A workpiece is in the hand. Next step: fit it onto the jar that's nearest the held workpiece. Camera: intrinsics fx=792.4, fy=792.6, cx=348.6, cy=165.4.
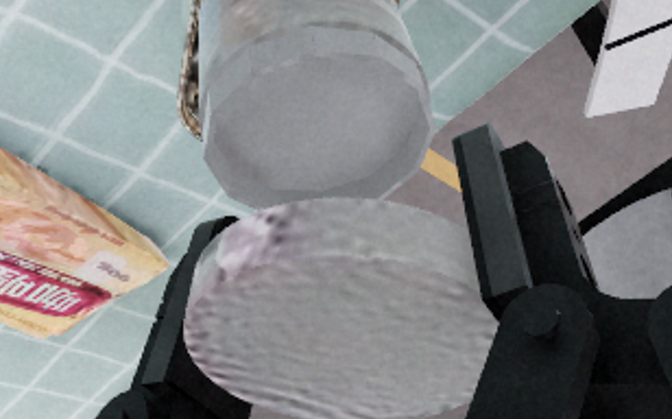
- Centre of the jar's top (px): (321, 143)
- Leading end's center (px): (350, 297)
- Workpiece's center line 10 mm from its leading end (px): (348, 349)
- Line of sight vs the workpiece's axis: 57°
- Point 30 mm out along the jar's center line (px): (344, 258)
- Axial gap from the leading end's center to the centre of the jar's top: 39.0 mm
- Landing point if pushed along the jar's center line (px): (320, 142)
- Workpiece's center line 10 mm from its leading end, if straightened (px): (360, 347)

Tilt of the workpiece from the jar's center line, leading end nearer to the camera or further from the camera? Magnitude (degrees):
0°

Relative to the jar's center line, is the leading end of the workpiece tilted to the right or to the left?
Right
